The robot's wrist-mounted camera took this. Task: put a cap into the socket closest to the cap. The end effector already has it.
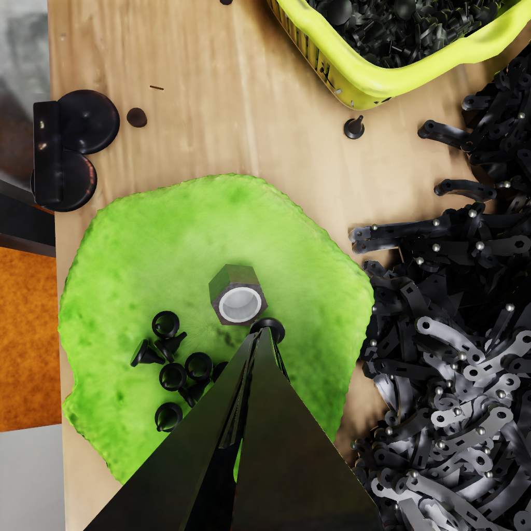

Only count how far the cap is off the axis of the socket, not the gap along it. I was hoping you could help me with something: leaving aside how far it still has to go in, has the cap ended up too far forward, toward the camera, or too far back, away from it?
back

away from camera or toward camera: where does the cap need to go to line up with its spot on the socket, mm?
toward camera, 4.8 mm

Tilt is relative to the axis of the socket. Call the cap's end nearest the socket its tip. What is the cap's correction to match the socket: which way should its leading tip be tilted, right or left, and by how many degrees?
Left, 10 degrees

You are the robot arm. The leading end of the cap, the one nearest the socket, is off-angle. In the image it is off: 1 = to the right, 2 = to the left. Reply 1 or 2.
1

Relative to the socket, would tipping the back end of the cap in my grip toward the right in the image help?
Yes

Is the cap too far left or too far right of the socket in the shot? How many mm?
Right, 8.4 mm
